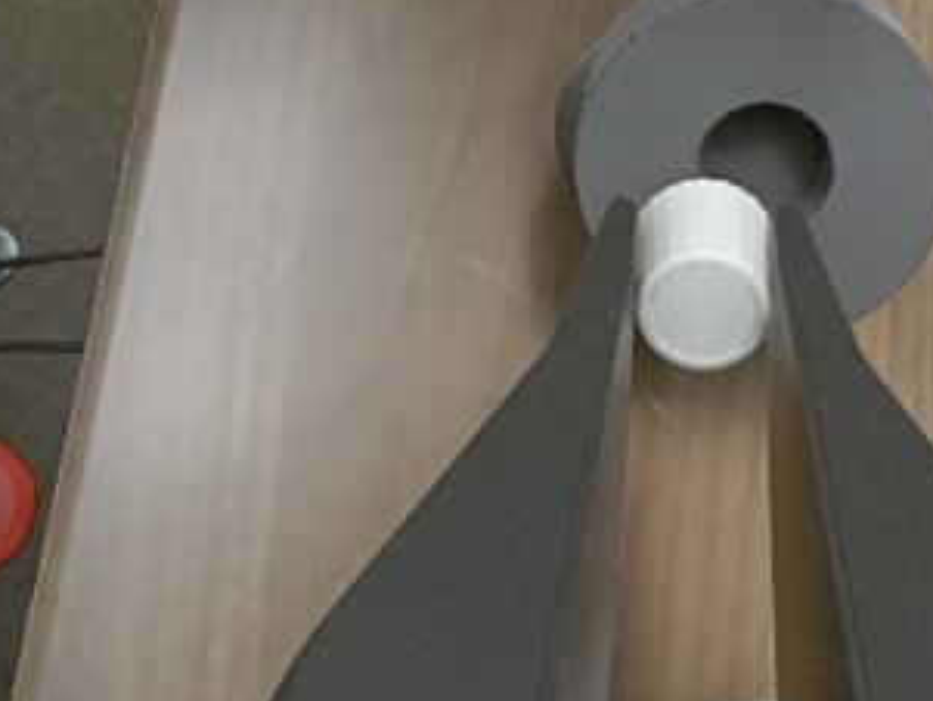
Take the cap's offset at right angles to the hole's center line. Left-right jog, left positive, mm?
-9.0 mm

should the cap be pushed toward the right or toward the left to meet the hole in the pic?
toward the right

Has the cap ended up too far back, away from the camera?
No

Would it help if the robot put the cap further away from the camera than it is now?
Yes

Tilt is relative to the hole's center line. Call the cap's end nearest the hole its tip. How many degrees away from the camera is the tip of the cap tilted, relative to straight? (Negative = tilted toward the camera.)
-5°

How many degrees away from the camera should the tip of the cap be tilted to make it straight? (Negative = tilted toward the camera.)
5°
